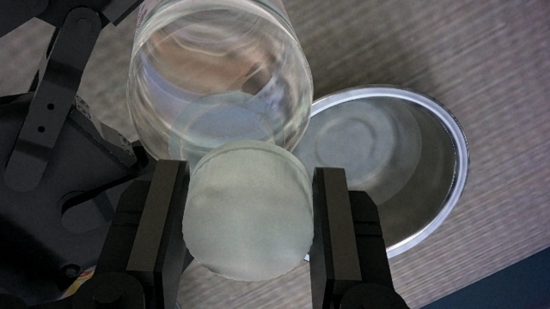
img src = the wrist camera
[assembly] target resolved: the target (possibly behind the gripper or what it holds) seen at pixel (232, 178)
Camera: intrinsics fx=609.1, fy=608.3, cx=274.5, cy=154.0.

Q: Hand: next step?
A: Swing the gripped cap's tail end 9 degrees right, pivoting on its leading end. Shift the gripped cap 4.0 mm left and 2.6 mm toward the camera. Then push it straight on.
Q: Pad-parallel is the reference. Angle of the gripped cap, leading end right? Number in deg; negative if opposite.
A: 1
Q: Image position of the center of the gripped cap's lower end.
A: (250, 192)
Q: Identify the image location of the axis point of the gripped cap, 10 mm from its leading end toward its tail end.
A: (248, 218)
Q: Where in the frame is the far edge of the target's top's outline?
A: (238, 217)
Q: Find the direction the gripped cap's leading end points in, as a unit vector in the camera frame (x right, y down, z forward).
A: [0.02, -0.54, 0.84]
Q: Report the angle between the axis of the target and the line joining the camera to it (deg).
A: 35
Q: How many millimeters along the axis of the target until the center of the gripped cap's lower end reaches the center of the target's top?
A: 3.5 mm
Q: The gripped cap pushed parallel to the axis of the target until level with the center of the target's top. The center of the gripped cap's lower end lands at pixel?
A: (249, 184)
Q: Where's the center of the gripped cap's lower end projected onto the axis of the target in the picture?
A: (233, 187)
